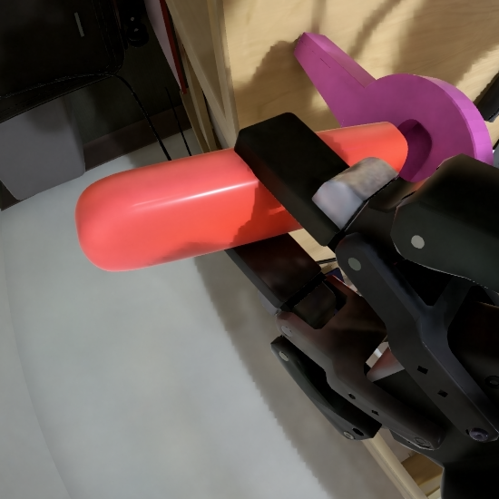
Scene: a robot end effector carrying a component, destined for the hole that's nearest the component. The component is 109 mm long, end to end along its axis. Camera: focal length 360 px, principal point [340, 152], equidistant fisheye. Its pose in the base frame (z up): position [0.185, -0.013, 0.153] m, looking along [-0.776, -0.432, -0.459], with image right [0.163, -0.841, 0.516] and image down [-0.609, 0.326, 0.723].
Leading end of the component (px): [374, 168]
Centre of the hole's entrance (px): [396, 162]
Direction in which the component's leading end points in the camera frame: [0.76, -0.15, 0.63]
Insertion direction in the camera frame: [0.73, -0.09, 0.68]
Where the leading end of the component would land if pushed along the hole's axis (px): [401, 163]
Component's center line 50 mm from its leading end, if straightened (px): [267, 187]

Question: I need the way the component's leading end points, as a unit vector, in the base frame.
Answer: [-0.27, -0.96, 0.00]

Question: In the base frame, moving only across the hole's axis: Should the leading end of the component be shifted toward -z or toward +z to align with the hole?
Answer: -z

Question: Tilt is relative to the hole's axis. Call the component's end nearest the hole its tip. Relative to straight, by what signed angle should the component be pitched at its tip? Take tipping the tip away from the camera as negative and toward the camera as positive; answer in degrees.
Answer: -4°

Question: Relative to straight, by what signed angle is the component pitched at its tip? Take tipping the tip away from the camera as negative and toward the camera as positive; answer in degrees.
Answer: +4°

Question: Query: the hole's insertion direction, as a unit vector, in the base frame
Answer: [-0.36, -0.93, 0.00]

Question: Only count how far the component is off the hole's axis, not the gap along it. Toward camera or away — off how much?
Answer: 2.7 mm toward the camera.

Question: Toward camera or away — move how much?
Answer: 2.7 mm away from the camera.

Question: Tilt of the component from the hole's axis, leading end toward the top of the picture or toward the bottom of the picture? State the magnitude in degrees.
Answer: Up, 3°

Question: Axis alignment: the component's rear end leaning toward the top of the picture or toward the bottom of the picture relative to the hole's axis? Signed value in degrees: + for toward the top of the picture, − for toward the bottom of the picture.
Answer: -3

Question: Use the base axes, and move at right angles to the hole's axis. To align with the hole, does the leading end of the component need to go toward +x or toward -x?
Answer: -x
